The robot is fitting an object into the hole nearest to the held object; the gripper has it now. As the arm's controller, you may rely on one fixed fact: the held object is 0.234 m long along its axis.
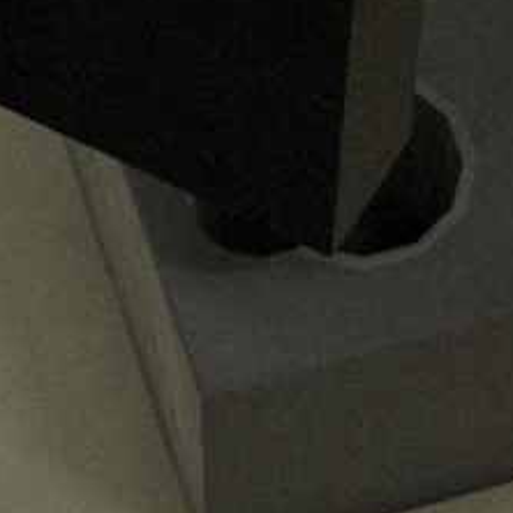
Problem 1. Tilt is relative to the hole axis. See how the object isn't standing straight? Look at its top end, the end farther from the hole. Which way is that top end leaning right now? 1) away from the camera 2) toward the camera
1
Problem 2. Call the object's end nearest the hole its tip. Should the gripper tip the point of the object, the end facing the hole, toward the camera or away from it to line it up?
Away from it
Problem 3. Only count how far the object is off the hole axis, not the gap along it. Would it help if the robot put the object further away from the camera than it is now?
Yes
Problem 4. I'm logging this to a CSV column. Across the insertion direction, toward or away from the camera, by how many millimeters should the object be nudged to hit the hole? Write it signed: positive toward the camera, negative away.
-6
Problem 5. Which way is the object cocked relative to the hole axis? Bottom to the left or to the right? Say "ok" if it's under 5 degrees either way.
ok
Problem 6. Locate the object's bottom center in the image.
(258, 198)
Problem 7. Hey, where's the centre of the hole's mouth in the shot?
(359, 165)
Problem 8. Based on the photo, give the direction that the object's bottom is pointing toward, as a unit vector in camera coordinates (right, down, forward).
[-0.03, 0.57, 0.82]
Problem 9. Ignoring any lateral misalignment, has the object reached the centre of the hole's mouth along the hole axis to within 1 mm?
no
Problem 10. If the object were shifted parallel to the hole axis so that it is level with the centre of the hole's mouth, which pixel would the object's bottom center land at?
(259, 243)
